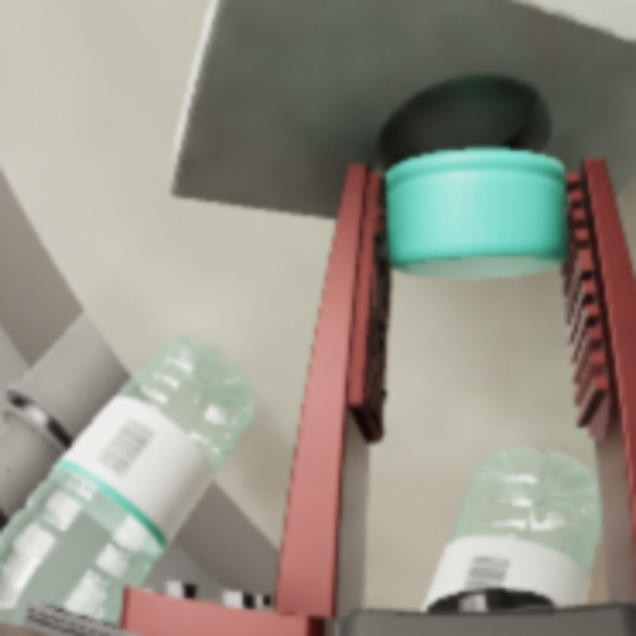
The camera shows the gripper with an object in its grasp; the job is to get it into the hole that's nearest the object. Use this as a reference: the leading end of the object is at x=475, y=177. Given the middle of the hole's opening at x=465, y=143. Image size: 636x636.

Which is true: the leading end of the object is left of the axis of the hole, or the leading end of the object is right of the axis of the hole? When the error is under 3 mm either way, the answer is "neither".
neither

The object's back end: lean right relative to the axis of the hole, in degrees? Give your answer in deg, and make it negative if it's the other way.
-14.2

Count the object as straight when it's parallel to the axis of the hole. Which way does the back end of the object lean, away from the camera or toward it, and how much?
Away from the camera, 21.1 degrees.

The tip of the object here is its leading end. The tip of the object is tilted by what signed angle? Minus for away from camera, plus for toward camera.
+21.1°
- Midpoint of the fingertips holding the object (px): x=476, y=202
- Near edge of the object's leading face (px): x=457, y=150
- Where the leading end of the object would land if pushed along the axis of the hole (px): x=465, y=141
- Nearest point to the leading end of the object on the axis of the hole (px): x=476, y=178
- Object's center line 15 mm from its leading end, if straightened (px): x=495, y=243
